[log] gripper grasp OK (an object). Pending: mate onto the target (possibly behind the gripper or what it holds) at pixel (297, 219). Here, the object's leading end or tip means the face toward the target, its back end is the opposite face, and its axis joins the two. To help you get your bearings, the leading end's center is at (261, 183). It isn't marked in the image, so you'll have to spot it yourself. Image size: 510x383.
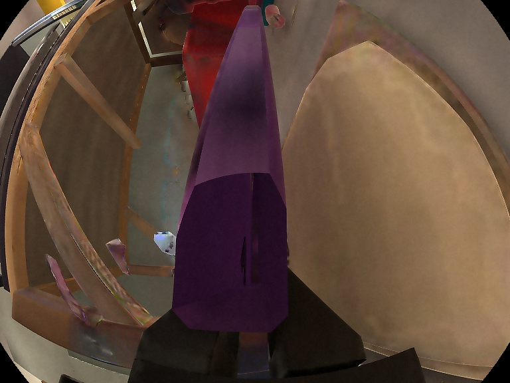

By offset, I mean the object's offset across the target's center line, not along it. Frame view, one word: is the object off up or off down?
up
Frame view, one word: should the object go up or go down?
down
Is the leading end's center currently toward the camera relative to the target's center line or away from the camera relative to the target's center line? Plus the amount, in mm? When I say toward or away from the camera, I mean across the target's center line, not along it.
Away, 18 mm
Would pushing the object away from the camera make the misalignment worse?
Yes
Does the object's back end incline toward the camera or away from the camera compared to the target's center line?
Away
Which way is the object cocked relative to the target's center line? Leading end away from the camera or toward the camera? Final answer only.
Toward
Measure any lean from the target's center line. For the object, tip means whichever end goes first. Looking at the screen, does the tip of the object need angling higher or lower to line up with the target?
Higher
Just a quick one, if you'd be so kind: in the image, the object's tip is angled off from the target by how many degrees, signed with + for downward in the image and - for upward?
+2°
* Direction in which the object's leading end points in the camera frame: [1.00, 0.00, -0.01]
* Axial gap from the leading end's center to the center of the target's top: 19 mm
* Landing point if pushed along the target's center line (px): (287, 183)
